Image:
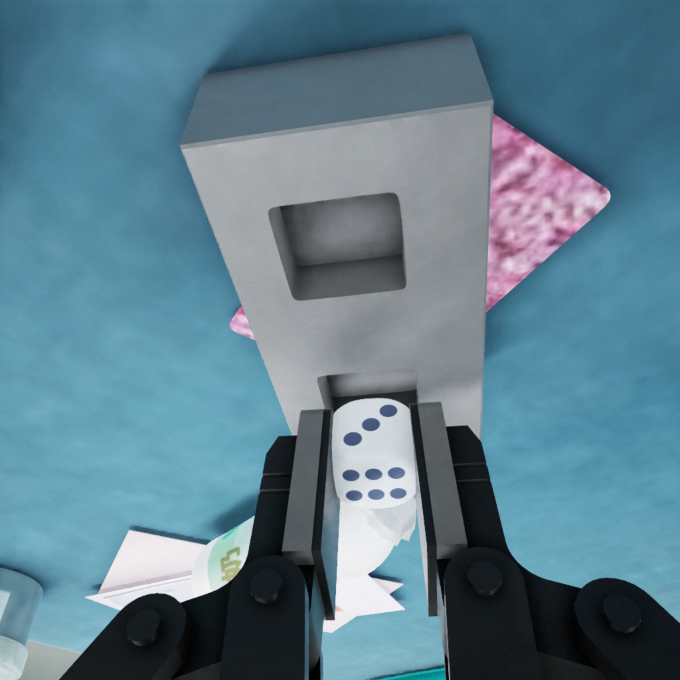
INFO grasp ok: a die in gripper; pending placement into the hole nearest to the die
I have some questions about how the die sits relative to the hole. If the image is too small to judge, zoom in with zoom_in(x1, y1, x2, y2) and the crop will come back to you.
zoom_in(280, 310, 520, 550)
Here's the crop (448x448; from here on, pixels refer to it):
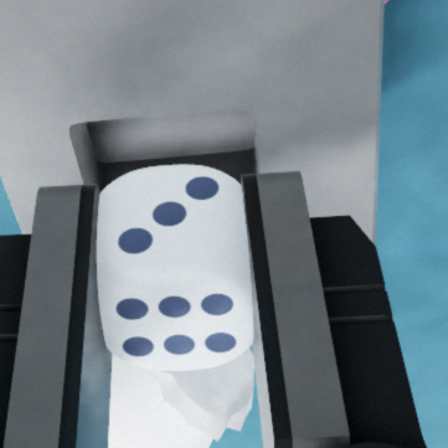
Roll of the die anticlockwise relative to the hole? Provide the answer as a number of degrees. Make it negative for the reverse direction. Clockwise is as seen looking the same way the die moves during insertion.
-2.2
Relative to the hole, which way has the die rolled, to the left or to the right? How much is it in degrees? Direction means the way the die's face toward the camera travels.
2.2 degrees right
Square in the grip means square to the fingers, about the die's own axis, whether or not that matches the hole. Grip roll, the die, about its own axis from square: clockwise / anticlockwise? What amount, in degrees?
0.8 degrees anticlockwise
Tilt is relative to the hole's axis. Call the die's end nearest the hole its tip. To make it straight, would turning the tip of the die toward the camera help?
Yes
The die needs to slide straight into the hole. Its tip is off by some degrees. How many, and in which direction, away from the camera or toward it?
10.9 degrees, away from the camera.
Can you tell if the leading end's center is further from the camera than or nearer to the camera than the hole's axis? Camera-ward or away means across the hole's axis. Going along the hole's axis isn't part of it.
nearer
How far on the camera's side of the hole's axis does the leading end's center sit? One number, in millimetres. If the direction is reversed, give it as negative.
3
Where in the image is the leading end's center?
[172, 212]
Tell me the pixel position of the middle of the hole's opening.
[169, 170]
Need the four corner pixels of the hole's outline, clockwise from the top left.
[65, 123], [253, 106], [264, 212], [96, 225]
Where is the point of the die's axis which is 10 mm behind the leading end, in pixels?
[176, 273]
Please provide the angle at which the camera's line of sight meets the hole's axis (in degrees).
53.9
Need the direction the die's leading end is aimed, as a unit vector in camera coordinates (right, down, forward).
[0.00, -0.60, 0.80]
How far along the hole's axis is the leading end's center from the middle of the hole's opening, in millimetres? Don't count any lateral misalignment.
9 mm
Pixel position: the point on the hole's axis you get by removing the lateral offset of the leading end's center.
[171, 225]
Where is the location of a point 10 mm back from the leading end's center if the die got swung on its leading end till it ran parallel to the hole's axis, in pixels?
[175, 282]
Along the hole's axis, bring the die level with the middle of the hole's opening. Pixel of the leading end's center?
[170, 156]
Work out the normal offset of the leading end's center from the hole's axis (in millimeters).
3
